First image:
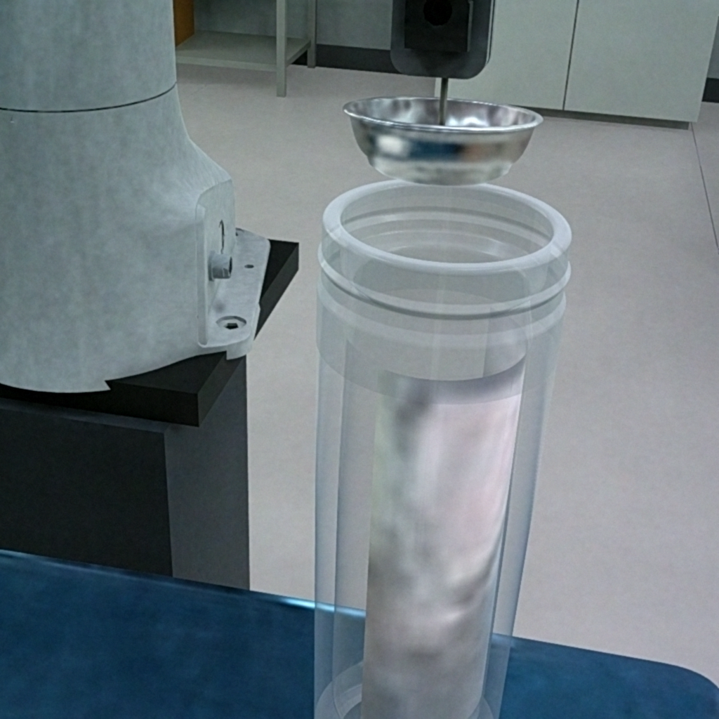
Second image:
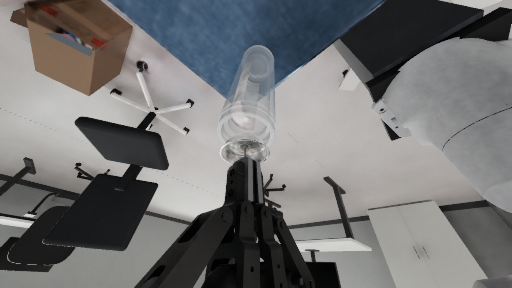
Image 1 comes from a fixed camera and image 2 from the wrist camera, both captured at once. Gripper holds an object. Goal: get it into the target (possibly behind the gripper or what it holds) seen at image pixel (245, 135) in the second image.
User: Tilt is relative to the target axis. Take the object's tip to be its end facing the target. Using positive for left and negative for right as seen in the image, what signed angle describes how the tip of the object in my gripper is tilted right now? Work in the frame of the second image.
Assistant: 6.5°

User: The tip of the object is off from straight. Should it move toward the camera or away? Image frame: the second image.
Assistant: away

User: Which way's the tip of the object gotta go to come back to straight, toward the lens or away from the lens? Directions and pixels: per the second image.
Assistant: Away

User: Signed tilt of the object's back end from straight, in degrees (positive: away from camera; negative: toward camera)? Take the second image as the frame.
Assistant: +3.5°

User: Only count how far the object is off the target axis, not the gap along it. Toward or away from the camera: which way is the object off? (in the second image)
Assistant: Toward the camera

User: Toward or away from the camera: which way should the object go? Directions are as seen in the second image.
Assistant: Away from the camera
